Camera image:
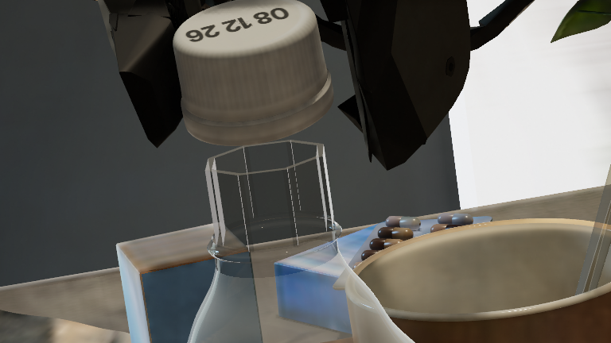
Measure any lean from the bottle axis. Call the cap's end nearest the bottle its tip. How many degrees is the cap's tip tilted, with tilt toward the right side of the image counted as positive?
2°

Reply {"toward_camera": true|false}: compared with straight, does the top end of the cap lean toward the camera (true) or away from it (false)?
{"toward_camera": true}

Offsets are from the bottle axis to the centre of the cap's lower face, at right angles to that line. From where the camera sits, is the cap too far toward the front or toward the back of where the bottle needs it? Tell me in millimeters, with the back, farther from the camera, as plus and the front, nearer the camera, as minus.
+1.6 mm

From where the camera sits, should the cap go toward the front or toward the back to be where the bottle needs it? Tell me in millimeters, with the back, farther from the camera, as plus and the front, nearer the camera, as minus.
-1.6 mm
